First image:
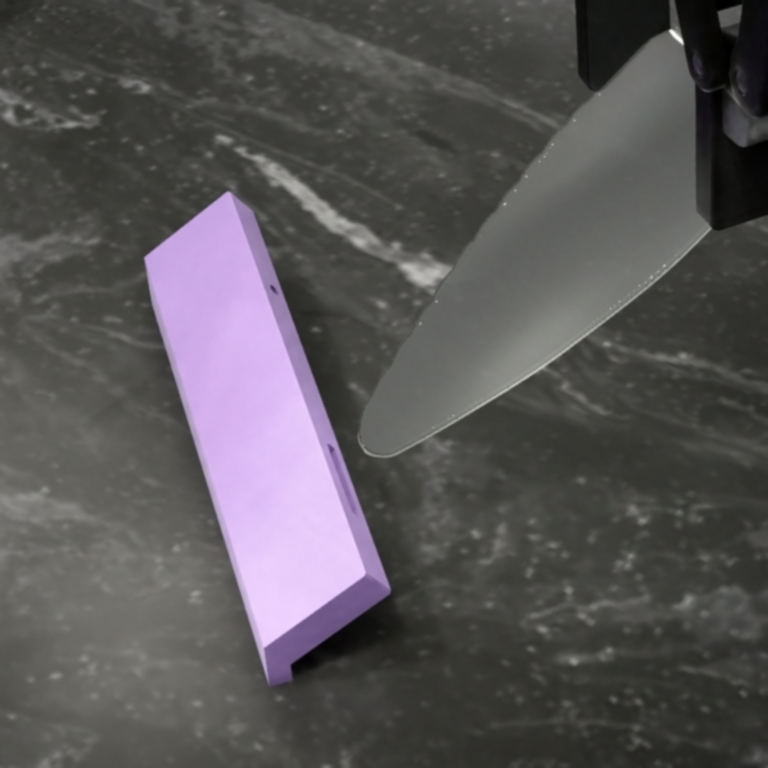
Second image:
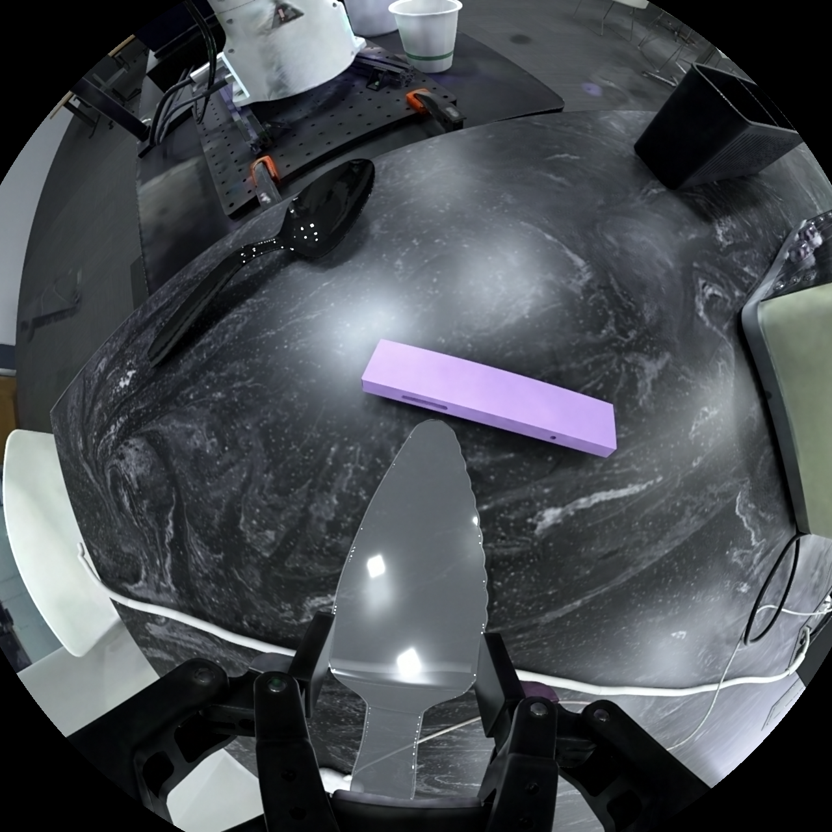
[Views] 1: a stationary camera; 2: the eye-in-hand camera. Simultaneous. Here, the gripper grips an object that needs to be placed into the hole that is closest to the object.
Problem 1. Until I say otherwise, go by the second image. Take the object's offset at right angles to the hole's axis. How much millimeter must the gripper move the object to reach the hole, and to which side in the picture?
8.1 mm to the left
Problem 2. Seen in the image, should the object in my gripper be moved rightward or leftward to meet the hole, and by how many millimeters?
Leftward, 8.1 mm
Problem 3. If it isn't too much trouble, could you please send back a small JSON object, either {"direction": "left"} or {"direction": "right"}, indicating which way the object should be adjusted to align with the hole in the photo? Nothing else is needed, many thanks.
{"direction": "left"}
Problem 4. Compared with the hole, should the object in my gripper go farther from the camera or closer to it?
It should go closer to the camera.
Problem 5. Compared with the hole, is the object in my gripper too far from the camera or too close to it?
It's too far from the camera.
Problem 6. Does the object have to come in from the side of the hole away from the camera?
Yes
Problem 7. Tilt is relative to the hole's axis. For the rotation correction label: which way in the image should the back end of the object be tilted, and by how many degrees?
Left, 8°
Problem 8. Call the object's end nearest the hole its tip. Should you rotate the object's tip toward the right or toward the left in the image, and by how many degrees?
Toward the right, 8°
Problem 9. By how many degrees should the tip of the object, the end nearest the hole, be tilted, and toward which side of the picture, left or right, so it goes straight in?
8° to the right
